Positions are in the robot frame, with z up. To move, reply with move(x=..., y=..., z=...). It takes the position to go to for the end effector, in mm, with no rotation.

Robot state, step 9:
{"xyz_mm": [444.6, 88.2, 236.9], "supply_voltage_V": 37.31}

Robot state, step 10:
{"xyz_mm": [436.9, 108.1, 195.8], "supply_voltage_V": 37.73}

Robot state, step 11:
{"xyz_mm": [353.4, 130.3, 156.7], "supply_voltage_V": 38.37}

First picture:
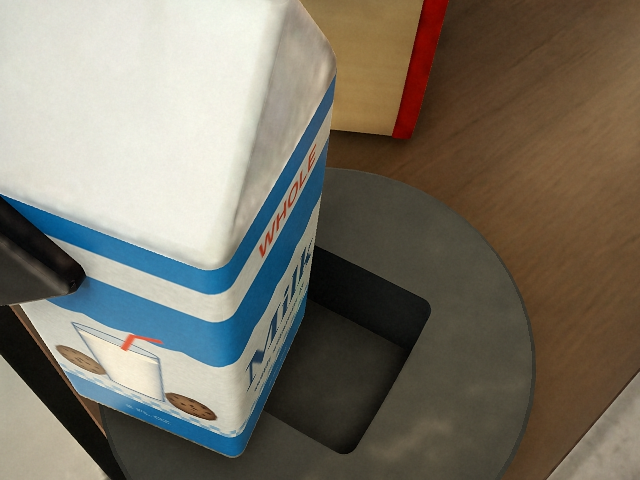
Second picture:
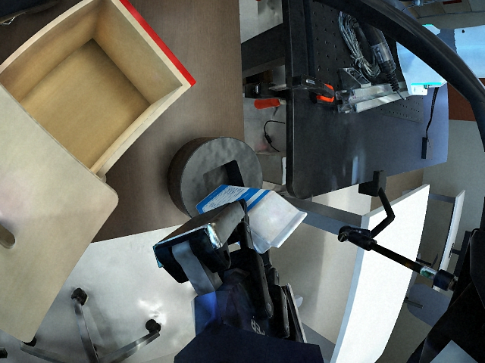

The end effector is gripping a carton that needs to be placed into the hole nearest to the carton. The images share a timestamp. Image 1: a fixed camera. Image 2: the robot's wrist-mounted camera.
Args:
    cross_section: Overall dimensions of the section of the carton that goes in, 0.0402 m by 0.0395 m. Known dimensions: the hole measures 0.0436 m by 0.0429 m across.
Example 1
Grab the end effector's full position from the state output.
[353.4, 130.3, 156.7]
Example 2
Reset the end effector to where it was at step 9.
move(x=444.6, y=88.2, z=236.9)
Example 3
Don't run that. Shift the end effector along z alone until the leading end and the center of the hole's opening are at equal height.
move(x=353.4, y=130.3, z=152.5)
